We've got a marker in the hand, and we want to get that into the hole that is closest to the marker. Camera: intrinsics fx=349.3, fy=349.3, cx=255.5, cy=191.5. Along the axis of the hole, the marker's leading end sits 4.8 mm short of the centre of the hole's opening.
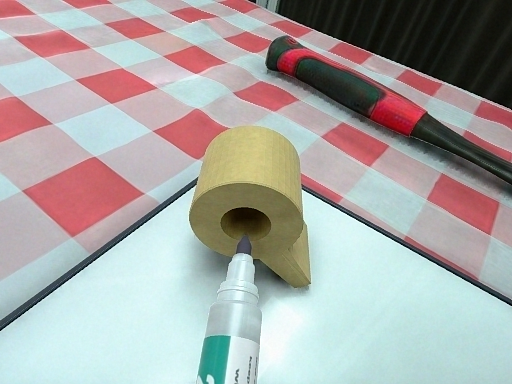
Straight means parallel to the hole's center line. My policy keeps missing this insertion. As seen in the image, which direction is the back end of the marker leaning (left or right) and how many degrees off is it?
Left, 2 degrees
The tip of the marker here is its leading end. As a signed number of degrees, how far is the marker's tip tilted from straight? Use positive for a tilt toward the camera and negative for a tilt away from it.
+10°
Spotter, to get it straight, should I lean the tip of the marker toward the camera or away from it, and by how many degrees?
Away from the camera, 10°
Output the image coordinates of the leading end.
(245, 235)
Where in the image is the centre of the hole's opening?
(245, 225)
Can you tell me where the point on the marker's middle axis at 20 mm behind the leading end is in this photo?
(238, 290)
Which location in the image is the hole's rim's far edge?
(244, 241)
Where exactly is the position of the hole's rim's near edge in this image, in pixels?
(247, 207)
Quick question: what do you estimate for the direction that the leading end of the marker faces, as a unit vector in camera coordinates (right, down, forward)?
[0.09, -0.79, 0.61]
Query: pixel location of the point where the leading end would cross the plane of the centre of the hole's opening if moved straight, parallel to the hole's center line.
(246, 225)
